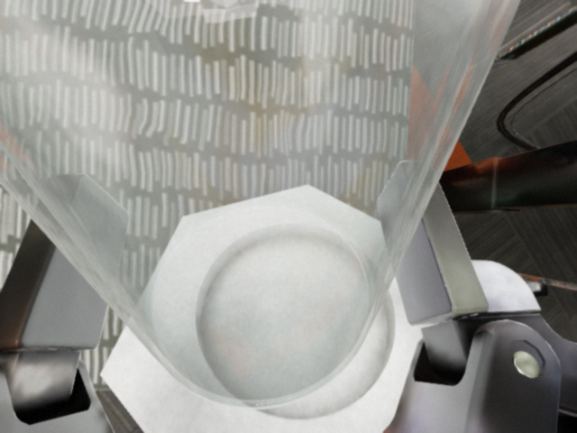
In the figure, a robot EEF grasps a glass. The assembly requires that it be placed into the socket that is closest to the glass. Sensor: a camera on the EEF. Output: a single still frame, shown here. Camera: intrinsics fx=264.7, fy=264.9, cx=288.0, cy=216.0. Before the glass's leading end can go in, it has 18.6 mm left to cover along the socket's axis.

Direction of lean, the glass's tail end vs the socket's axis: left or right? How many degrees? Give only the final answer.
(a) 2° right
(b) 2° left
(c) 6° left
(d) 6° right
b
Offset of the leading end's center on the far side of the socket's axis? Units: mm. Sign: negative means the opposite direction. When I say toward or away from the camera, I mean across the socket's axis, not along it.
-2.3
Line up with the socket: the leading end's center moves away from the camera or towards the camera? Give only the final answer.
Away
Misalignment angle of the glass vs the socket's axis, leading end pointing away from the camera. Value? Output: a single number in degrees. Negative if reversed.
-3
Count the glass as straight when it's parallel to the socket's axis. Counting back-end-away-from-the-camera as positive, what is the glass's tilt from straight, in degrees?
3 degrees
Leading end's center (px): (263, 279)
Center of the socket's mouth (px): (296, 297)
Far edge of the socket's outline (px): (296, 223)
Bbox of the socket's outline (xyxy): [195, 223, 394, 418]
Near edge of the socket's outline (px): (295, 419)
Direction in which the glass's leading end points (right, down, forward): [-0.01, 0.71, 0.70]
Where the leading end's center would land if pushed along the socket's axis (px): (264, 301)
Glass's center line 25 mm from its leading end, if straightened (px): (260, 239)
